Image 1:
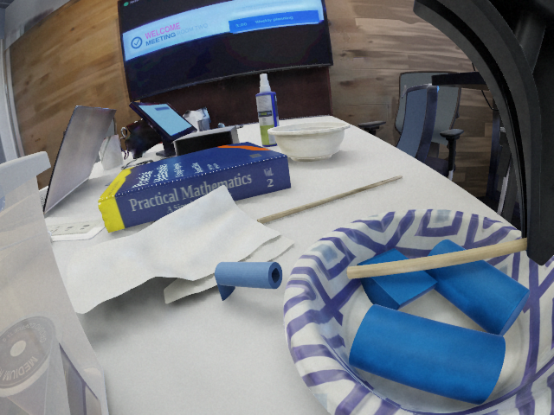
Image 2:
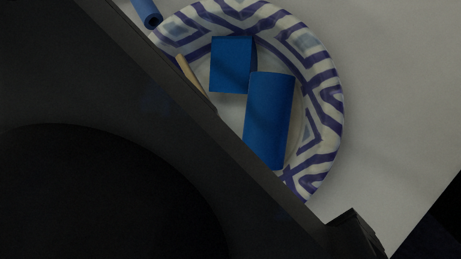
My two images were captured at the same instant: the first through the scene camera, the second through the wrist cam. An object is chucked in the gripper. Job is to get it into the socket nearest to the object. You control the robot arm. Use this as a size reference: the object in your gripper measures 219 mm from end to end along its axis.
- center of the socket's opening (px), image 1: [275, 275]
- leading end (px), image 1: [348, 272]
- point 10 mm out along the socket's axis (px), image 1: [291, 275]
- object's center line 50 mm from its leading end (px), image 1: [453, 258]
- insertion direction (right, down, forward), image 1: [-0.85, 0.12, 0.52]
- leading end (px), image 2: [179, 56]
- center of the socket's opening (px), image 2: [153, 21]
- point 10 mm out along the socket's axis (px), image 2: [159, 30]
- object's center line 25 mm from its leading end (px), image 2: [194, 82]
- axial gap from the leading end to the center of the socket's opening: 40 mm
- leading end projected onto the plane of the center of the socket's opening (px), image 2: [156, 19]
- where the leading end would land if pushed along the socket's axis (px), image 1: [277, 273]
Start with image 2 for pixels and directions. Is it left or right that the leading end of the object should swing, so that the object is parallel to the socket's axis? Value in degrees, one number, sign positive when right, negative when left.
-1
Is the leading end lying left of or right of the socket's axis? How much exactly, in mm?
right, 2 mm
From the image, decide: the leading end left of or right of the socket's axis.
right
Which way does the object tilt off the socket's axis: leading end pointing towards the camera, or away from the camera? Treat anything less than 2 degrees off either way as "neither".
away
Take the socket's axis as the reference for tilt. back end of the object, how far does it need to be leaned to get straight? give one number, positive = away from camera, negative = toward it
+4°
